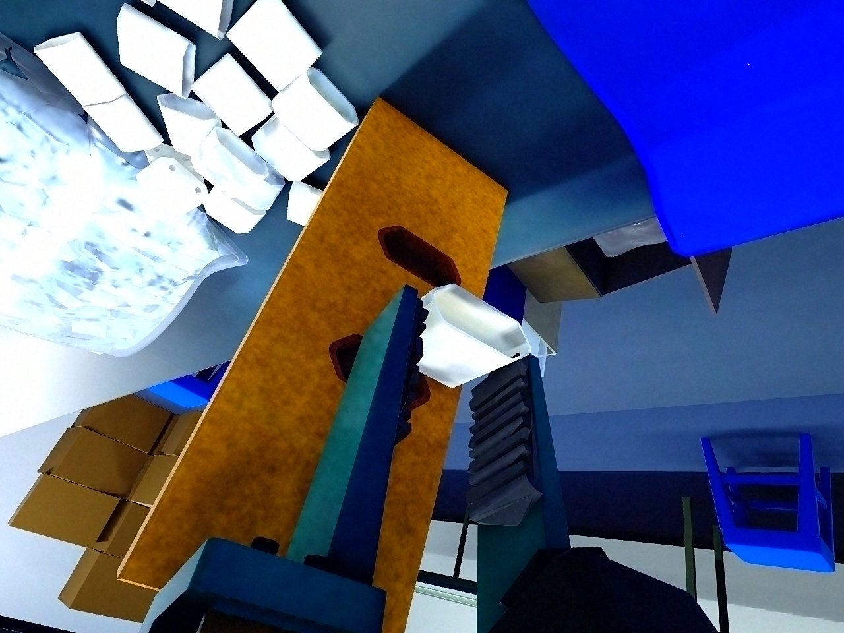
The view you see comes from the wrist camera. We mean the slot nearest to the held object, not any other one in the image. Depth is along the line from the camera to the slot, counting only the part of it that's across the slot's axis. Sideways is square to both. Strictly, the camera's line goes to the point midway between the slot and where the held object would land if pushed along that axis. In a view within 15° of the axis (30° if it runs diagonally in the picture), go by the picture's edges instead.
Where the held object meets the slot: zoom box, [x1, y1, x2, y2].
[310, 230, 590, 510]
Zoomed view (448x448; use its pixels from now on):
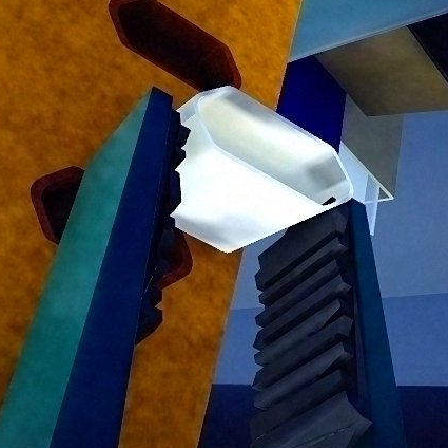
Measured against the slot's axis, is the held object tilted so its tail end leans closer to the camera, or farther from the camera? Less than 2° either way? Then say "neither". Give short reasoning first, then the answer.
If it were straight, the held object would be seen about 36° from end-on
It's seen about 36° from end-on
Its tail end leans 36 - 36 = 0°
Answer: neither
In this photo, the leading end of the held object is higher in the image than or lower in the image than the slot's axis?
lower
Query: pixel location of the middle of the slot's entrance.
[115, 228]
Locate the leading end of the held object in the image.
[185, 201]
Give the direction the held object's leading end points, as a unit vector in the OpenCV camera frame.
[-0.50, 0.36, 0.78]
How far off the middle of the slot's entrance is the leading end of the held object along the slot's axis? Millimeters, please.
29.7 mm
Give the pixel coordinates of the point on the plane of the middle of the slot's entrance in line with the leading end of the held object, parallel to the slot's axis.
[121, 236]
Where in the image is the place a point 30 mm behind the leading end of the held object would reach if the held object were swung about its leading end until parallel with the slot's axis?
[274, 152]
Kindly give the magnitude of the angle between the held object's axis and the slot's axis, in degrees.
1°
